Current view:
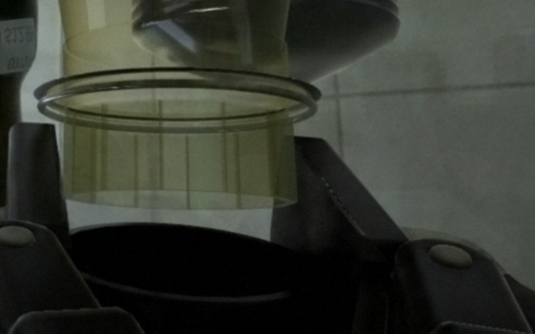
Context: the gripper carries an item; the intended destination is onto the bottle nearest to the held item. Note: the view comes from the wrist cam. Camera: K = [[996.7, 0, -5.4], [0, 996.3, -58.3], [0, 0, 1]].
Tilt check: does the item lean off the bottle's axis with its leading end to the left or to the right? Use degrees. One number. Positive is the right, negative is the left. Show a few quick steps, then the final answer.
Leading end at [179, 255]
10 mm back along its center line: [176, 324]
If it were straight, that would be at [181, 328]
The difference has a component of 4.9 px to the left
At about 6.98 px/mm, that's 4.9 / 6.98 = 0.7 mm
Its tail end leans asin(0.7 / 10) = 4° that way, so its leading end points to the right
Answer: 4
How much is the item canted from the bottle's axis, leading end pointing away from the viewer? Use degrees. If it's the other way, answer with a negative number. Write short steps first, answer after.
If it were straight, the item would be seen about 88° from end-on
It's seen about 105° from end-on
Its tail end leans 105 - 88 = 17° away from the viewer, so its leading end points toward the viewer
Answer: -17
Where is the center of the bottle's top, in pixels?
[176, 201]
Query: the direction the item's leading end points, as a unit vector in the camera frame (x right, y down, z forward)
[0.05, -1.00, 0.03]
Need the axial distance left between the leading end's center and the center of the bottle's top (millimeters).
7.9
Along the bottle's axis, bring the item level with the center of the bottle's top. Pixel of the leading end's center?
[178, 200]
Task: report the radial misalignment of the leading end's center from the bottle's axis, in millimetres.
0.5
